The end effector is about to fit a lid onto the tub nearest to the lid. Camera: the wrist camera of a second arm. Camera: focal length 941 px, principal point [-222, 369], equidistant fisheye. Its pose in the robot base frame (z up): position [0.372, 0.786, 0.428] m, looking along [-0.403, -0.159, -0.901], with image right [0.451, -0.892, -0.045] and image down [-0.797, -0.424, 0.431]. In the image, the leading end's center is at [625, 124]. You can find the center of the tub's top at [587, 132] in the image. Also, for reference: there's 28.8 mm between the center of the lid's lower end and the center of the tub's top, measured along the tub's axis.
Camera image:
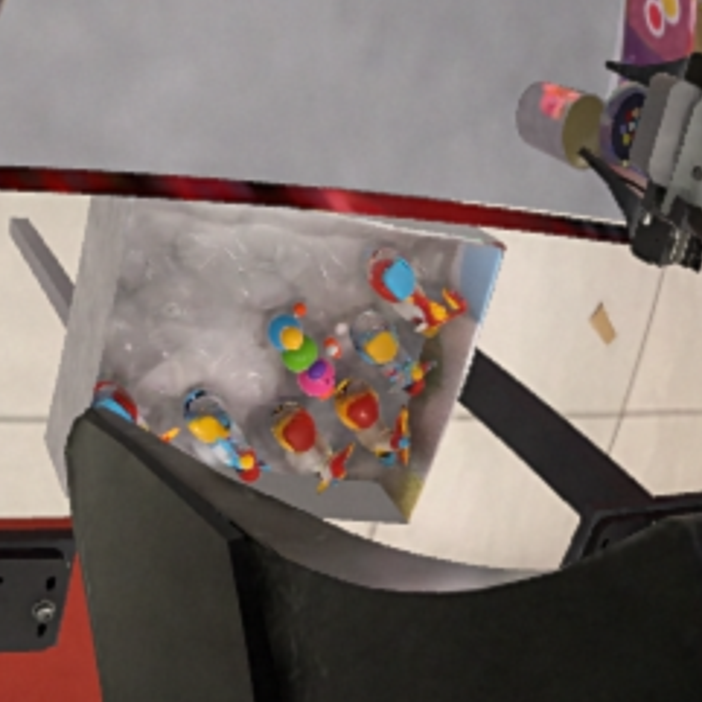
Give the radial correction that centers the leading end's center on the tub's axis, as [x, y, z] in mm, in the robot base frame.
[-10.9, -4.8, 0.0]
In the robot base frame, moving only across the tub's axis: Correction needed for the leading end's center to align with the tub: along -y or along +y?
-y
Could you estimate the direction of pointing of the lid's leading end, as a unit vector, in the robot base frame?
[0.04, 0.10, -0.99]
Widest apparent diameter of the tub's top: 50 px
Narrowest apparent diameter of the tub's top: 32 px
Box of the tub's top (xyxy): [570, 107, 603, 157]
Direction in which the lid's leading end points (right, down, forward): [-0.03, -0.50, 0.86]
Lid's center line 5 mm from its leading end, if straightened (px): [632, 126]
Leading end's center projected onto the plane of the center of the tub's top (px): [591, 111]
